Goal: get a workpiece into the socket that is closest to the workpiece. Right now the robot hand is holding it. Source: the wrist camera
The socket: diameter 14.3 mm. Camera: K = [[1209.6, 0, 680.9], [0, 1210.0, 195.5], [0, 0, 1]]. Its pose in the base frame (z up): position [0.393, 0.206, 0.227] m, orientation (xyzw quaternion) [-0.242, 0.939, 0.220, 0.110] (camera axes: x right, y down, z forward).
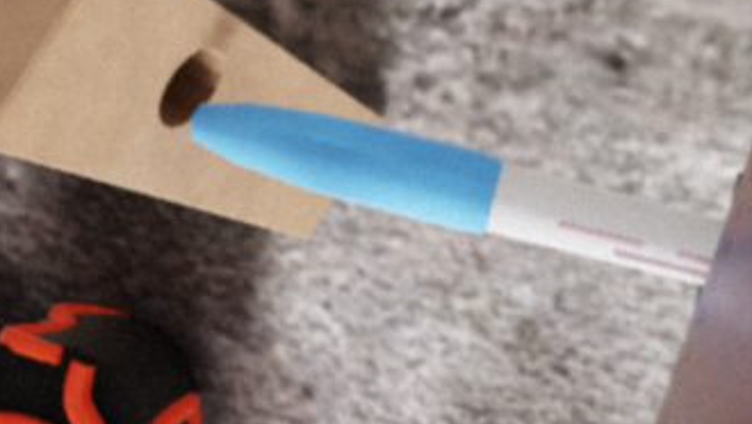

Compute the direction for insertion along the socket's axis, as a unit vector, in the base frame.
[1.00, 0.00, 0.00]

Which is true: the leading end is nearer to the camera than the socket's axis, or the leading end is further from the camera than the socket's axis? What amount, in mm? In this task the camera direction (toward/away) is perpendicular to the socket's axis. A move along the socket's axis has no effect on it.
1.0 mm nearer

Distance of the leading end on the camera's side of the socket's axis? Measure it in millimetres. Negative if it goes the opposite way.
1.0

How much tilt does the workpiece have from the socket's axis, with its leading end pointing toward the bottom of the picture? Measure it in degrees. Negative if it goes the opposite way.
17

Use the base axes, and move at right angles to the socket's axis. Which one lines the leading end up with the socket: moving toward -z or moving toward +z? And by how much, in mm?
3.4 mm -z

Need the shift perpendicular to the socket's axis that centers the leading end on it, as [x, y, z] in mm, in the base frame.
[0.0, -2.9, -3.4]

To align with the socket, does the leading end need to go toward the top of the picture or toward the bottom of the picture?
Up

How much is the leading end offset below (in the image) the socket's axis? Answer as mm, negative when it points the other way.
4.3

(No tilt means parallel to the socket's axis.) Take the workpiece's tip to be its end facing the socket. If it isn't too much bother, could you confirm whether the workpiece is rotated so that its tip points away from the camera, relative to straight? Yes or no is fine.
No

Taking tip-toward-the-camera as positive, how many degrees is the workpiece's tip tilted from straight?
10 degrees
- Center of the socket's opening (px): (191, 87)
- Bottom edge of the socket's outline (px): (165, 126)
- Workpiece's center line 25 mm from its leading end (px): (349, 159)
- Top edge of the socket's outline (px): (218, 49)
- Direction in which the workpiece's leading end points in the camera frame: [-0.96, -0.25, -0.12]
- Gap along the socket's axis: 3.3 mm
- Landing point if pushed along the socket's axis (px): (173, 109)
